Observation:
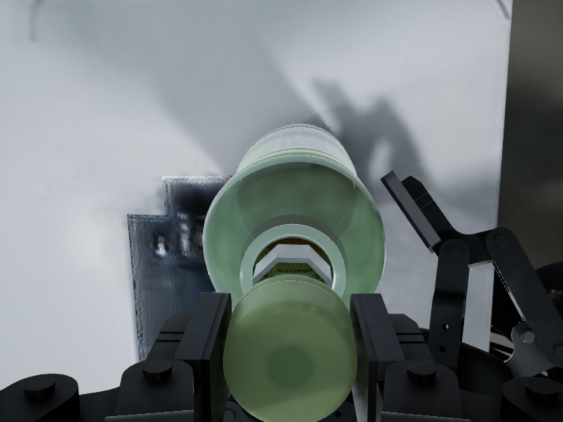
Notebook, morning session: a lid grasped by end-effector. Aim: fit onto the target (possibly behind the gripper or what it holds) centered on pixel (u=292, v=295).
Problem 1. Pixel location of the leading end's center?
[290, 333]
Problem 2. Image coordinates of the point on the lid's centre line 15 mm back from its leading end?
[289, 361]
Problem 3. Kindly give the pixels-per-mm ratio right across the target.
3.6
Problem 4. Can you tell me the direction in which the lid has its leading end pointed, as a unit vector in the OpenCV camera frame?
[0.03, -0.22, 0.98]
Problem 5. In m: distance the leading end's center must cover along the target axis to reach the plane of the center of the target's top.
0.031 m
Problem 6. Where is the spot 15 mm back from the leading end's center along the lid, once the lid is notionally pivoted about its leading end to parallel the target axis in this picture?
[289, 360]
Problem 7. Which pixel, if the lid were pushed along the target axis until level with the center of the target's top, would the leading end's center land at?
[292, 290]
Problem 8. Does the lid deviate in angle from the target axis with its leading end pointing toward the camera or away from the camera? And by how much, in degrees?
toward, 1°
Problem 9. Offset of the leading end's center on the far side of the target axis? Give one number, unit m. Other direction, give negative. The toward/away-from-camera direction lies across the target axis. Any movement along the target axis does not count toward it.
-0.002
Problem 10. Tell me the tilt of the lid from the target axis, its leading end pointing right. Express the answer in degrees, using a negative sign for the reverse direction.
0
